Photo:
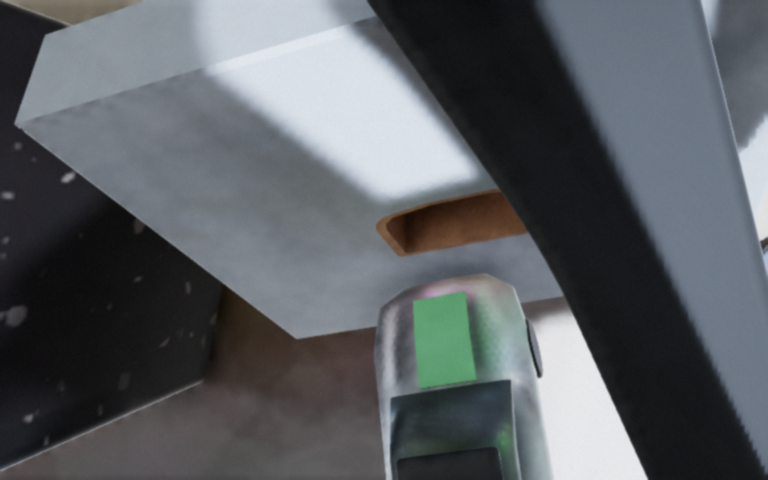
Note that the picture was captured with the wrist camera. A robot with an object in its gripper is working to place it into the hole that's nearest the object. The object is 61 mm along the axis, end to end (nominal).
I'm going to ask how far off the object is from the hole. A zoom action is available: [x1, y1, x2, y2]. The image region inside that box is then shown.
[280, 100, 660, 480]
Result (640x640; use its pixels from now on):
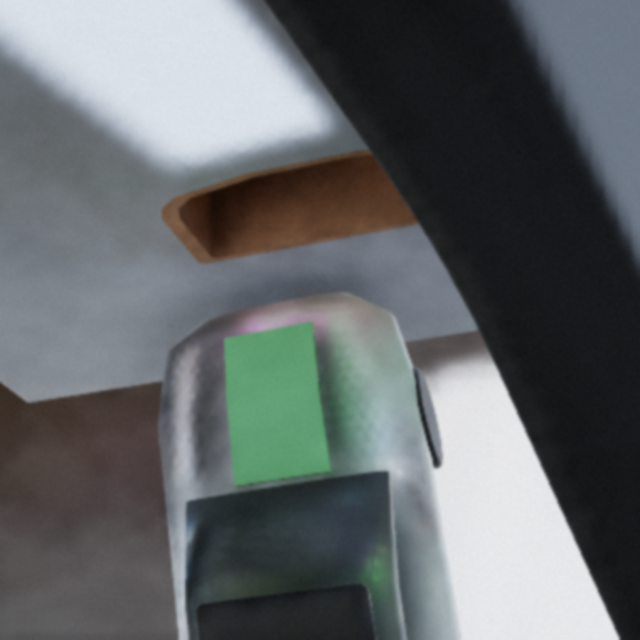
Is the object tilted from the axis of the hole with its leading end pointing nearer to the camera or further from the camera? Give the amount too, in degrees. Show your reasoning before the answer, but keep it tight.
If it were straight, the object would be seen about 64° from end-on
It's seen about 68° from end-on
Its back end leans 68 - 64 = 4° further from the camera, so its leading end points nearer to the camera
=> nearer, 4 degrees
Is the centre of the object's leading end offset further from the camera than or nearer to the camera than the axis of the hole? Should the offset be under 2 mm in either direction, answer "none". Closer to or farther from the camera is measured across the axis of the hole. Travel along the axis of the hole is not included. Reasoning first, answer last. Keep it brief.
Leading end at (276, 309), hole at (324, 202)
Gap along the axis ≈ 4.8 mm
Pushed straight in, it lands at (272, 266)
Its miss has a component of 57.6 px further from the camera
Scale that way ≈ 5.24 px/mm
Offset = 57.6 / 5.24 = 11.0 mm
=> further
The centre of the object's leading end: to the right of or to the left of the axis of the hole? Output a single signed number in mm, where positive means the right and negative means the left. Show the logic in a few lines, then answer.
Leading end at (276, 309), hole at (324, 202)
Gap along the axis ≈ 4.8 mm
Pushed straight in, it lands at (272, 266)
Its miss has a component of 58.2 px to the left
Scale that way ≈ 10.72 px/mm
Offset = 58.2 / 10.72 = 5.4 mm
=> -5.4
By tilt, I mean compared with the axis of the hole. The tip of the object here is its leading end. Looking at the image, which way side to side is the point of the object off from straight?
Left
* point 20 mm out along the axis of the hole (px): (351, 416)
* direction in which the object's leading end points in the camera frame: [-0.08, -0.89, 0.45]
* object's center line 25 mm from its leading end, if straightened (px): (302, 576)
